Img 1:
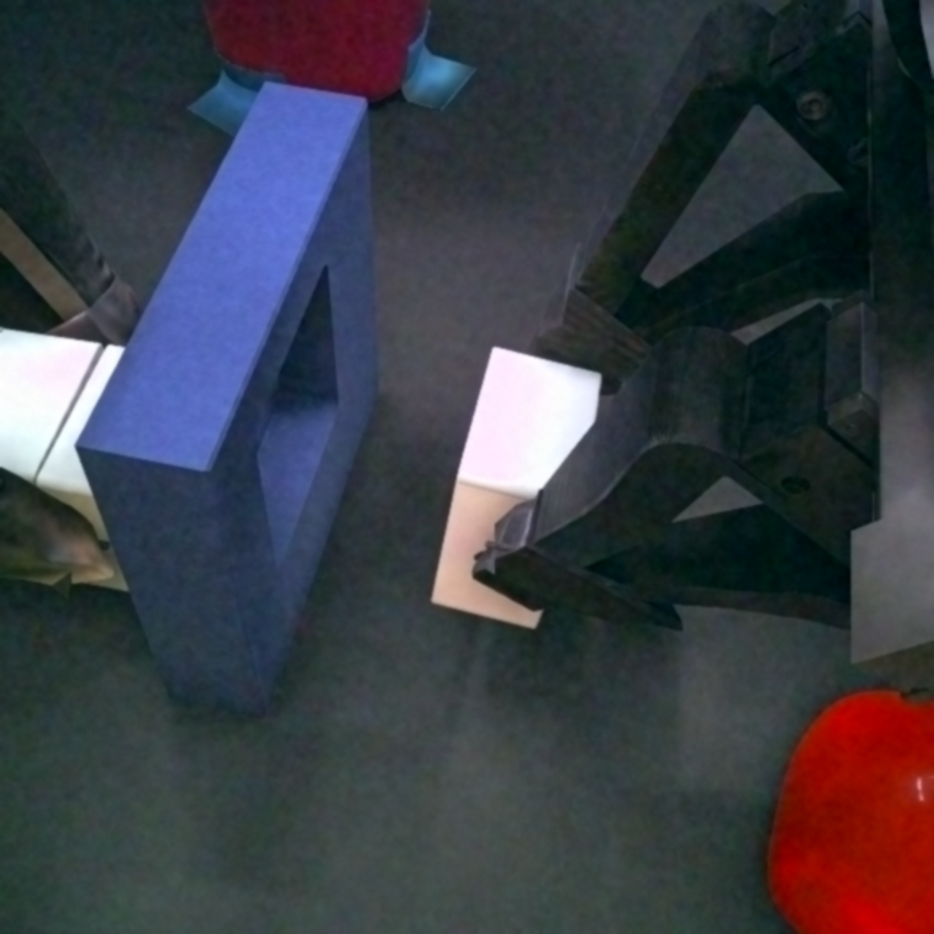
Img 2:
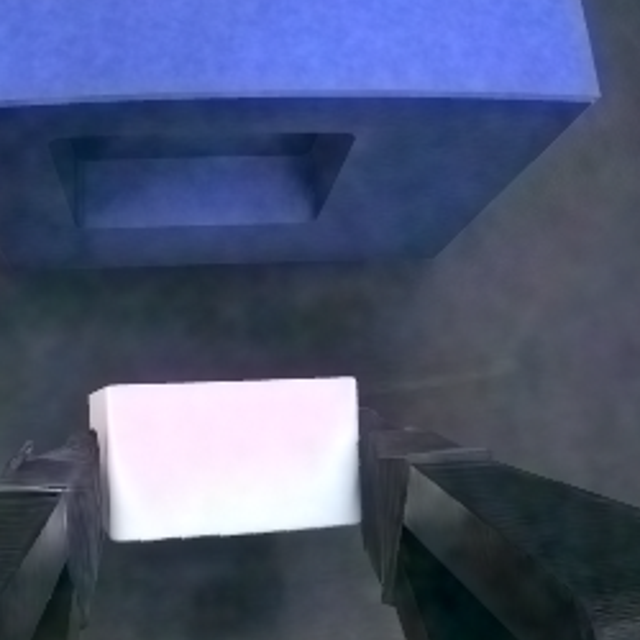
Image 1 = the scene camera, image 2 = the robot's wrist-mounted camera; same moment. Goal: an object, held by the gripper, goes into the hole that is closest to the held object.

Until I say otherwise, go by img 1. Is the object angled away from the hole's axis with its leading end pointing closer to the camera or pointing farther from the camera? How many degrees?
closer, 4°
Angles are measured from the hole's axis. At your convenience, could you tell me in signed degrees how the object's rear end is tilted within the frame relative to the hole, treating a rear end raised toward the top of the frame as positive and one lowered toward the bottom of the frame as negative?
-3°
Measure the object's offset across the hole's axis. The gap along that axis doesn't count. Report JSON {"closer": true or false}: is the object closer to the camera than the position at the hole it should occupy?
{"closer": false}
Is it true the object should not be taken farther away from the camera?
Yes
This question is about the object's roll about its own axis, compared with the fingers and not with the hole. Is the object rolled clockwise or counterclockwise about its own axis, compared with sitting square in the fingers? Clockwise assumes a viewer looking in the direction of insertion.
clockwise
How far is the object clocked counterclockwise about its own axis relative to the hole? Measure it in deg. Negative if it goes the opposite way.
-8
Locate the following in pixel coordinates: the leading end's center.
(461, 474)
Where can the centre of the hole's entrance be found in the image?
(302, 419)
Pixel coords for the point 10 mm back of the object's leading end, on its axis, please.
(512, 486)
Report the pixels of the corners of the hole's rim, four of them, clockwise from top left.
(327, 255), (339, 407), (278, 576), (253, 435)
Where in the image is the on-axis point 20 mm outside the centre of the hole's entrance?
(406, 439)
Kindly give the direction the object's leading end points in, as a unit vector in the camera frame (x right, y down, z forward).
[-0.97, -0.24, 0.02]
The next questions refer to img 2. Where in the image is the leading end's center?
(211, 386)
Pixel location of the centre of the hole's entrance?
(199, 185)
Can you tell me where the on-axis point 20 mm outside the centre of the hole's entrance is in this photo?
(205, 310)
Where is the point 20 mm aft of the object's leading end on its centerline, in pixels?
(216, 512)
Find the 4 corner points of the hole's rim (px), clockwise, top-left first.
(45, 138), (360, 130), (314, 222), (76, 229)
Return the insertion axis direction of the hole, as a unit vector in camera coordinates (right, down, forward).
[-0.04, -0.98, 0.17]
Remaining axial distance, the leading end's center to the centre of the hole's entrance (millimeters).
30 mm
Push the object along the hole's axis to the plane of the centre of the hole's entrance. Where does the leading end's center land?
(203, 202)
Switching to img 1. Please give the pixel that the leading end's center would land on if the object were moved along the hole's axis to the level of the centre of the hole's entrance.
(306, 444)
